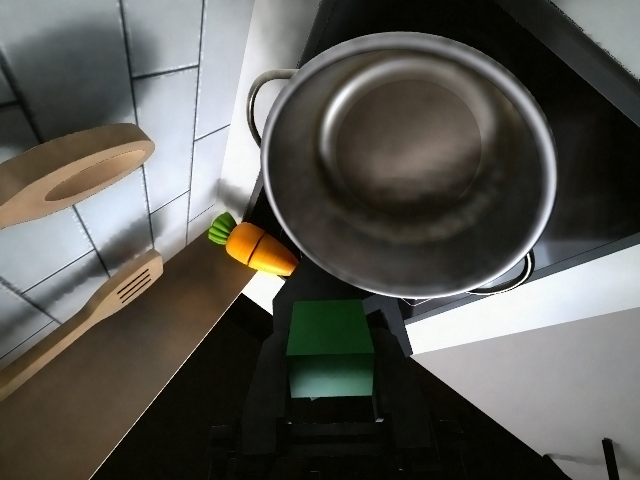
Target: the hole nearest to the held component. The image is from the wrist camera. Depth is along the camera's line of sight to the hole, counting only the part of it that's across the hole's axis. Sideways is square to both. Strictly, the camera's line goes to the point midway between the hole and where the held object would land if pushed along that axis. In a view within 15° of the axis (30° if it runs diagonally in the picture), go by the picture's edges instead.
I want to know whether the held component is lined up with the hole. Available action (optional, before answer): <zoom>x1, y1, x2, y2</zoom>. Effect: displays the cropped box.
<zoom>150, 160, 420, 430</zoom>
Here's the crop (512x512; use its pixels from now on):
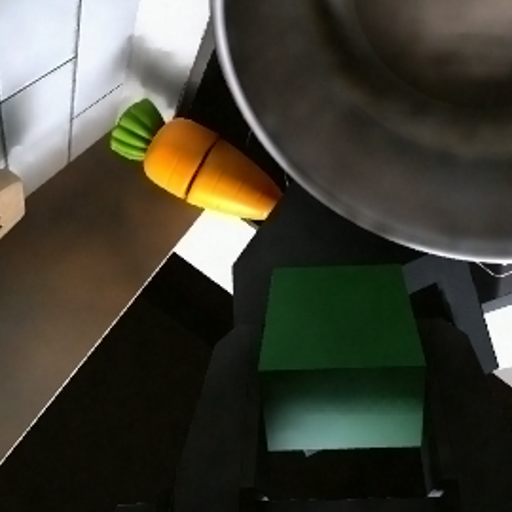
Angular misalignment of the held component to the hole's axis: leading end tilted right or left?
Right
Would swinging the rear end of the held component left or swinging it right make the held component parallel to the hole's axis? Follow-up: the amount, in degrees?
Right, 11°
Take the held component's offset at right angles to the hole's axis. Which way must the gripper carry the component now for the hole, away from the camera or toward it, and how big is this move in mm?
Away from the camera, 31 mm.
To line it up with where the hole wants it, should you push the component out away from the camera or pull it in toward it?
Push out
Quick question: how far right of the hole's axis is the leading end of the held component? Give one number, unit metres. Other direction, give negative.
-0.014
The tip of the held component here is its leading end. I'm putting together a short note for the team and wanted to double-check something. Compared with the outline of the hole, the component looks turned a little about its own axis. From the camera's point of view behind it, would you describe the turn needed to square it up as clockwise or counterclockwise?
Counterclockwise
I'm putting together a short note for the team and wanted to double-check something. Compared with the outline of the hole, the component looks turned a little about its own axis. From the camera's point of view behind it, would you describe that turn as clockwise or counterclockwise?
Clockwise
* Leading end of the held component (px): [338, 301]
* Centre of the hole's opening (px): [400, 335]
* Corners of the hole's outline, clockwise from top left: [329, 329], [445, 278], [466, 341], [359, 390]
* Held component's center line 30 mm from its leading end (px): [342, 384]
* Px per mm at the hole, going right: 2.9
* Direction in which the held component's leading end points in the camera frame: [0.00, -0.39, 0.92]
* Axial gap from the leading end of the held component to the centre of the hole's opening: 0.007 m
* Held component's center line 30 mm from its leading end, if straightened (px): [365, 380]
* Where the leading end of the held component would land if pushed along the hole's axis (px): [332, 286]
